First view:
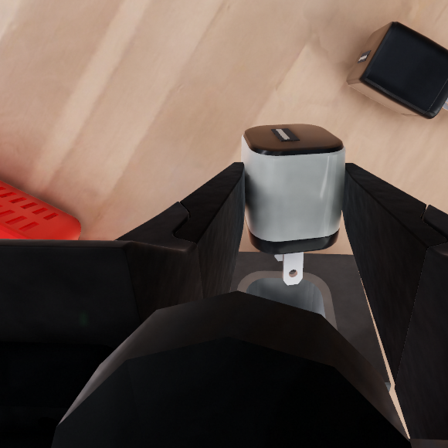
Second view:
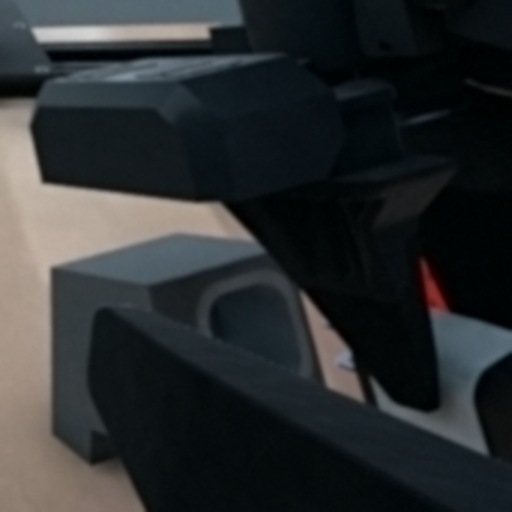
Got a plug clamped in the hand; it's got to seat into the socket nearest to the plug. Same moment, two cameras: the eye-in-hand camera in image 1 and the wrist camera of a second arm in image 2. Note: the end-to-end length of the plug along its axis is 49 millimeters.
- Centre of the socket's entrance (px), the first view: [284, 311]
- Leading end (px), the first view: [287, 270]
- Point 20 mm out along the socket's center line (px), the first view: [285, 275]
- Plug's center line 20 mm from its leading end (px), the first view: [288, 219]
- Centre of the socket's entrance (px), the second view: [255, 338]
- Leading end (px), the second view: [333, 338]
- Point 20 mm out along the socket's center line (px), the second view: [312, 351]
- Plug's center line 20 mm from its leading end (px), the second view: [404, 364]
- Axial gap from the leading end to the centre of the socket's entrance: 28.4 mm
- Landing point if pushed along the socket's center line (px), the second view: [250, 321]
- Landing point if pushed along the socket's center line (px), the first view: [284, 324]

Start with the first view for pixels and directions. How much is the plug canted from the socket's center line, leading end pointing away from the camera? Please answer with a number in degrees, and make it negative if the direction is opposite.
-10

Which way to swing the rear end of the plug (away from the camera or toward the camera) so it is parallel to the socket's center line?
Toward

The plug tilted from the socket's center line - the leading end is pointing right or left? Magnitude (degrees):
1° right

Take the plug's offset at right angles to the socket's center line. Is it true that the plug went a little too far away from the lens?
No

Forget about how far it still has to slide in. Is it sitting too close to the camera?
Yes

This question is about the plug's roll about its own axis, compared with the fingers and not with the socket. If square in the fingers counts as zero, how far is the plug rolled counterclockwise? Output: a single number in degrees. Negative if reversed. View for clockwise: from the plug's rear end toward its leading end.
+13

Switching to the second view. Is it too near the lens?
Yes

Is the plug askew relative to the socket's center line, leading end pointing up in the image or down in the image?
Up

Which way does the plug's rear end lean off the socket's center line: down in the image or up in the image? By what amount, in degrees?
9° down
